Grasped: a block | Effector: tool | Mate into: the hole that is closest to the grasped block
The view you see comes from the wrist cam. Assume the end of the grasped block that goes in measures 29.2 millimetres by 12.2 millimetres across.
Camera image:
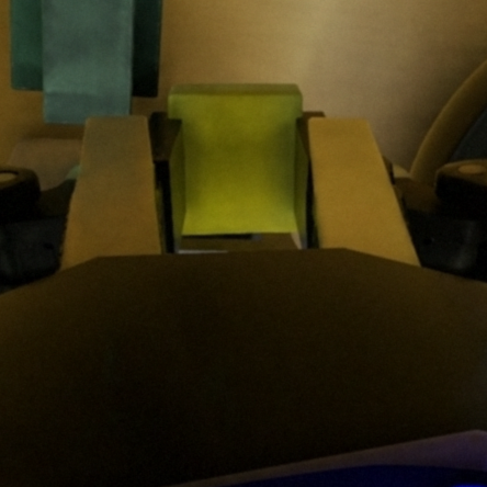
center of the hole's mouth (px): (194, 226)
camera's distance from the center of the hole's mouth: 18.8 cm
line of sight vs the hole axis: 69°
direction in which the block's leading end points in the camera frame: [0.00, 0.93, 0.36]
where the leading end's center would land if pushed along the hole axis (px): (235, 245)
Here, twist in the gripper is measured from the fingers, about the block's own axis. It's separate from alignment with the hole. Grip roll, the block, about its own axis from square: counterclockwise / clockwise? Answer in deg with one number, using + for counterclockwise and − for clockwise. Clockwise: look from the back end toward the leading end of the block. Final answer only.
0
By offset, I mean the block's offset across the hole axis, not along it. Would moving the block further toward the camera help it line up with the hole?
No
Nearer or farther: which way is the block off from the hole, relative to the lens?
Nearer
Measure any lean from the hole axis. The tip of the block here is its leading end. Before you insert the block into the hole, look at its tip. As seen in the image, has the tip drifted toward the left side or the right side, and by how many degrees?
The right side, 5 degrees
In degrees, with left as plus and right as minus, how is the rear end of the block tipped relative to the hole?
+5°
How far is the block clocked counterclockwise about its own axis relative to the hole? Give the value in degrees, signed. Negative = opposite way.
-8
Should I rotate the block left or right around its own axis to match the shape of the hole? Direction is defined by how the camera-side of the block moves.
right
